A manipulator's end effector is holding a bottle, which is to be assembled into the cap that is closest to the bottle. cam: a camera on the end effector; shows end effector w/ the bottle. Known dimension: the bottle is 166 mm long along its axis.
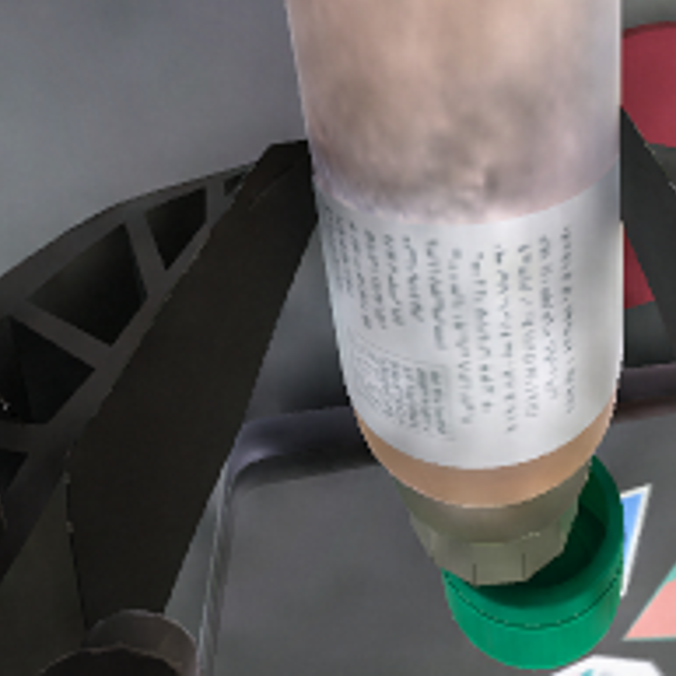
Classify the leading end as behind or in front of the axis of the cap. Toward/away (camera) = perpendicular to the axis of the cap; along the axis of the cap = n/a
in front
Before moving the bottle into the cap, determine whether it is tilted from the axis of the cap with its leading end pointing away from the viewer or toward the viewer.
away
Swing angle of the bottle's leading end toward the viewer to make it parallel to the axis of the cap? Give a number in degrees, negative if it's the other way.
+3.6
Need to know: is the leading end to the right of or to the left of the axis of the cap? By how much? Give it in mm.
7 mm left
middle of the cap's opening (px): [527, 505]
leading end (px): [493, 493]
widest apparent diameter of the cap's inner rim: 160 px
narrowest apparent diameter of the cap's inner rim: 150 px
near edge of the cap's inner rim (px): [536, 590]
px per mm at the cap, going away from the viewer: 4.4
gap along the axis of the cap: 7 mm
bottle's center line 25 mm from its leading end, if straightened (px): [484, 394]
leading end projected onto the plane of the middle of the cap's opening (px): [495, 519]
